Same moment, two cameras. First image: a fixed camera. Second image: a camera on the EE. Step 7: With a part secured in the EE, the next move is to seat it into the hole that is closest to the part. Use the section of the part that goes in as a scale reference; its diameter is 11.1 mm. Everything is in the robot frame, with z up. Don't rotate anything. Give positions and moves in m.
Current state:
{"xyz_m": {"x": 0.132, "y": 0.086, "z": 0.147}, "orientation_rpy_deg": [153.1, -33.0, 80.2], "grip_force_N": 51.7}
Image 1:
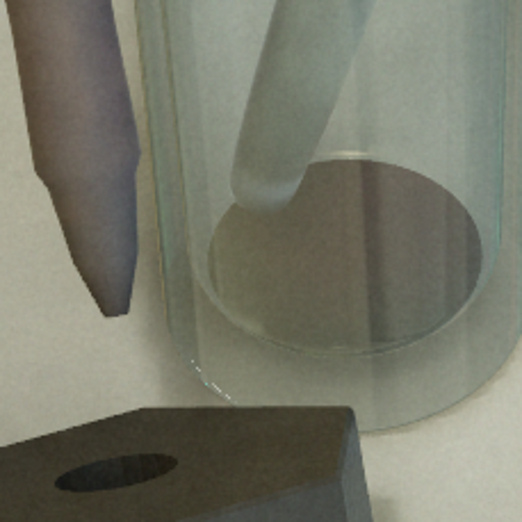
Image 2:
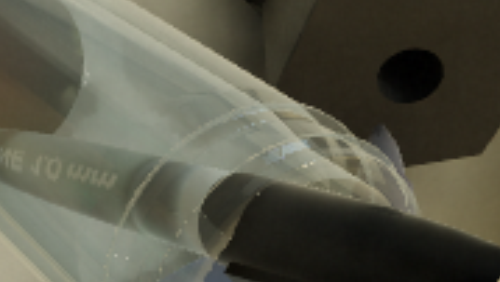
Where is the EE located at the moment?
{"x": 0.132, "y": 0.086, "z": 0.147}
